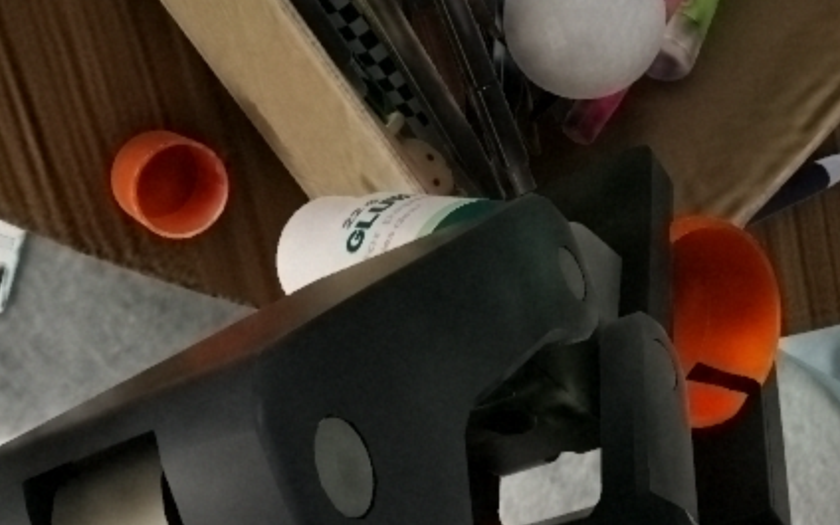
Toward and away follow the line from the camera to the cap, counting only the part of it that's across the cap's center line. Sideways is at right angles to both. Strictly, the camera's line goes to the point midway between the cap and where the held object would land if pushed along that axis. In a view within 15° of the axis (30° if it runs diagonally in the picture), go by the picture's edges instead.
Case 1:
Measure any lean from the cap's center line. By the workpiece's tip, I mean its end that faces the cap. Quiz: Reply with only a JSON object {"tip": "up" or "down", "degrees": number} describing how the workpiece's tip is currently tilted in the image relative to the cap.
{"tip": "down", "degrees": 8}
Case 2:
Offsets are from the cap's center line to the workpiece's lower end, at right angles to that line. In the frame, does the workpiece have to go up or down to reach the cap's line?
It has to go down in the frame.
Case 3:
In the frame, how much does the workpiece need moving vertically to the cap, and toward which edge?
3 mm, toward the bottom edge
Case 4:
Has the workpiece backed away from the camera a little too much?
No
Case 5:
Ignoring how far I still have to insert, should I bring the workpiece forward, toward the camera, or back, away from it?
I should bring it back.
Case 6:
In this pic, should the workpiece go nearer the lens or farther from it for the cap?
Farther
